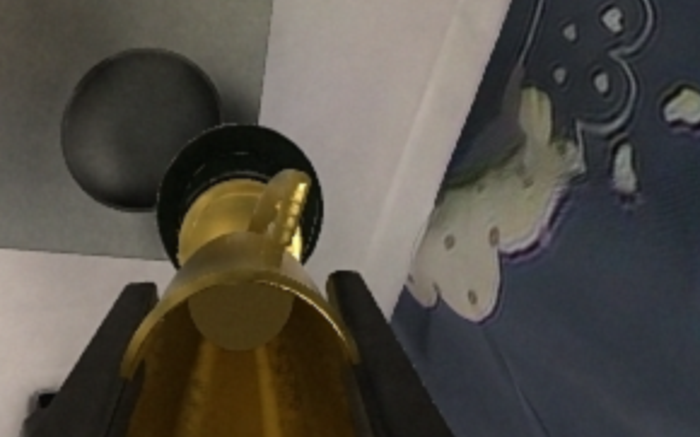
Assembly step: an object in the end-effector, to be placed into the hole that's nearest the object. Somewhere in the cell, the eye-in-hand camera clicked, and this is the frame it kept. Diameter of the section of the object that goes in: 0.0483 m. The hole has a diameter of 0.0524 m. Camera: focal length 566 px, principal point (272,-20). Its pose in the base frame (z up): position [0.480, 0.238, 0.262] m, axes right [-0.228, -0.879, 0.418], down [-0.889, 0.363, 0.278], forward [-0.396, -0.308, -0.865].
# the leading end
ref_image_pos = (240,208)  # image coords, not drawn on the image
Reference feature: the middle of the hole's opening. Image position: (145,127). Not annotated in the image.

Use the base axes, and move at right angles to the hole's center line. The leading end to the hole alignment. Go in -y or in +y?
+y
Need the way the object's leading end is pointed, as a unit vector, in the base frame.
[-0.50, -0.20, -0.84]
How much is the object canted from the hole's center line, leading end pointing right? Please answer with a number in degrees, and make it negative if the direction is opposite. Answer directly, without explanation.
10
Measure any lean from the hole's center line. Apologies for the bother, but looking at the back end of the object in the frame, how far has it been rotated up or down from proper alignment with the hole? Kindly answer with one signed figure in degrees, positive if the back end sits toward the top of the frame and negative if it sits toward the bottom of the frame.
-6°
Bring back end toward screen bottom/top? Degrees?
Toward screen top, 6°
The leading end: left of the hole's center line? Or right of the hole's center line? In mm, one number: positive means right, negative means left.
28
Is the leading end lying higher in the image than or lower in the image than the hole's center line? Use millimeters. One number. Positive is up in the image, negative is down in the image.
-23
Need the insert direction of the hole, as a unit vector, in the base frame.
[-0.53, 0.00, -0.85]
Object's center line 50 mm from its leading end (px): (240,271)
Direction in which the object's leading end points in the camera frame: [-0.06, 0.14, 0.99]
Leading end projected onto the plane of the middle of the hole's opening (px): (228,198)
